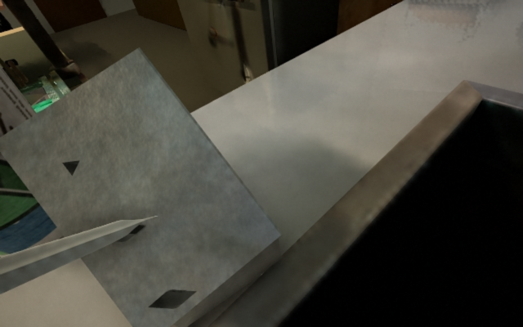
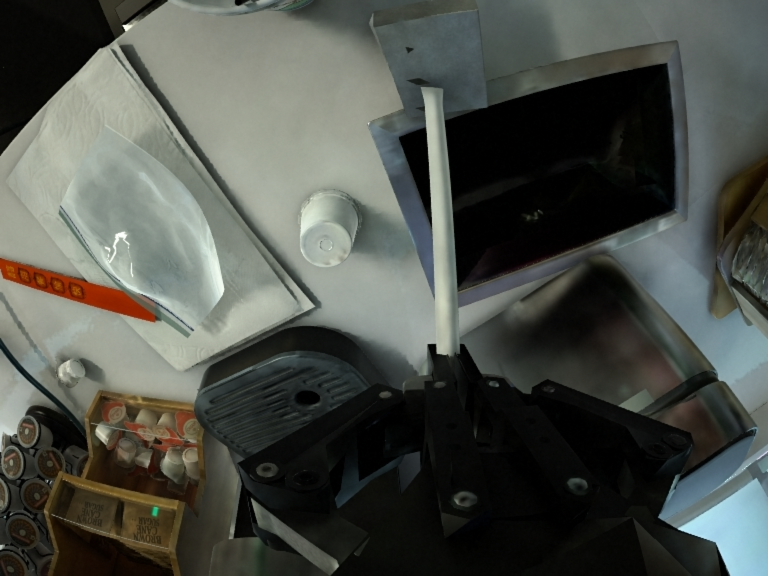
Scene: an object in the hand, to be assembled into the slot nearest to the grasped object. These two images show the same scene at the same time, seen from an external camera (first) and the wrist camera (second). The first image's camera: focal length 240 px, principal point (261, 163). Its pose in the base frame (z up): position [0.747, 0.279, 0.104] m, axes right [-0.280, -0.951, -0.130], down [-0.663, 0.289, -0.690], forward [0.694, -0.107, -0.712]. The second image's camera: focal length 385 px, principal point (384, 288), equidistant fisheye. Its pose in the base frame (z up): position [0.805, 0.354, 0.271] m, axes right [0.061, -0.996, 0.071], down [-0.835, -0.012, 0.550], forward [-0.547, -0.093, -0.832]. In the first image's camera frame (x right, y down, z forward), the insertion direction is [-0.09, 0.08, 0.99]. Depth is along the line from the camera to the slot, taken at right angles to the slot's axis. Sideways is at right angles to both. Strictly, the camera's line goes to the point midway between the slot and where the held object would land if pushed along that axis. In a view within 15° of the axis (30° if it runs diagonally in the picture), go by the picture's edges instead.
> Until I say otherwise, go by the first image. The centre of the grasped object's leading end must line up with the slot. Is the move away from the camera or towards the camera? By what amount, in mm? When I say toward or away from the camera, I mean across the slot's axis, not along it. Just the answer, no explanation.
7.1 mm away
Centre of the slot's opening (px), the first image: (121, 232)
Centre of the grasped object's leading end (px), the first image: (134, 223)
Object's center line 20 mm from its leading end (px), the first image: (90, 239)
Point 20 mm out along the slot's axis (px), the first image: (77, 251)
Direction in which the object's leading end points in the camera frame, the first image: [-0.07, 0.08, 0.99]
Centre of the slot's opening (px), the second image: (418, 81)
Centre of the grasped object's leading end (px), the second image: (432, 87)
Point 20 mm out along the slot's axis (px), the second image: (421, 106)
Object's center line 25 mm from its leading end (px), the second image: (435, 119)
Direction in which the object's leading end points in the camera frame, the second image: [0.00, -0.96, 0.27]
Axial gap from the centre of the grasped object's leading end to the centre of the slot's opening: 5.8 mm
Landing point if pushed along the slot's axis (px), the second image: (431, 80)
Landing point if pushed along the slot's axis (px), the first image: (143, 219)
